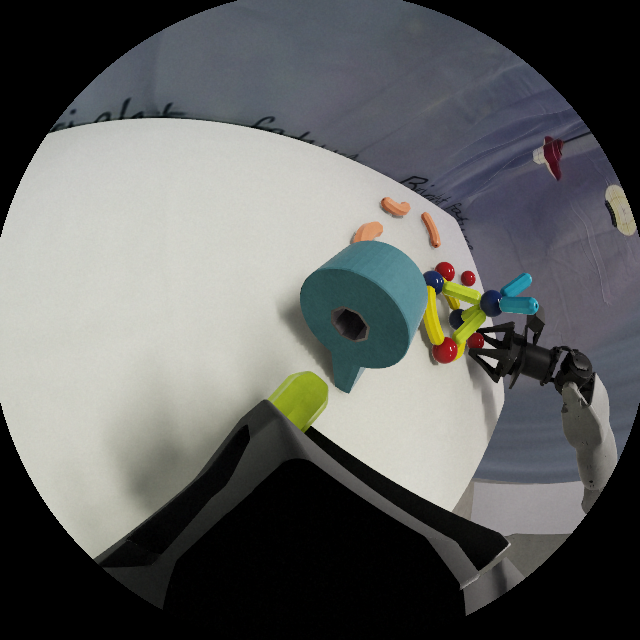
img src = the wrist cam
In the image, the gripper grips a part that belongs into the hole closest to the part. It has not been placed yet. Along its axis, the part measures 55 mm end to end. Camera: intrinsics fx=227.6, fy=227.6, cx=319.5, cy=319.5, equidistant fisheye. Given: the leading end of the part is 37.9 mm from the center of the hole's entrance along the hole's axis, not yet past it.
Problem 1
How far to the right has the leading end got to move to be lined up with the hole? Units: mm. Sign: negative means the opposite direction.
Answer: -4.3
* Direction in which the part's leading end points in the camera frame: [0.64, -0.69, 0.35]
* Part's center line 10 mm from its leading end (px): [302, 397]
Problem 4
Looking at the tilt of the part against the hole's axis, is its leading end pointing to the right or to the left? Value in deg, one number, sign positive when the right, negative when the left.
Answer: 2
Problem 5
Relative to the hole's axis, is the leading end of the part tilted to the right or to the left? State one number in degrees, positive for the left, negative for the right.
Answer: -2
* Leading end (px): [318, 379]
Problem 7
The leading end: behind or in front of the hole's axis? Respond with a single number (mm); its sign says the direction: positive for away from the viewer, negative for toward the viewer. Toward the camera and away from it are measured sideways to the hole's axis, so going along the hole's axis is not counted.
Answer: -7.7
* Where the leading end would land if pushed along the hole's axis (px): [362, 322]
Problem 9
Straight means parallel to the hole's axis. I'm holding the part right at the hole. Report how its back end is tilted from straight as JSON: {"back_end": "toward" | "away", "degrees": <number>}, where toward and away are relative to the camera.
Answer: {"back_end": "away", "degrees": 15}
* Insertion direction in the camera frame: [0.56, -0.59, 0.58]
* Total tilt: 15°
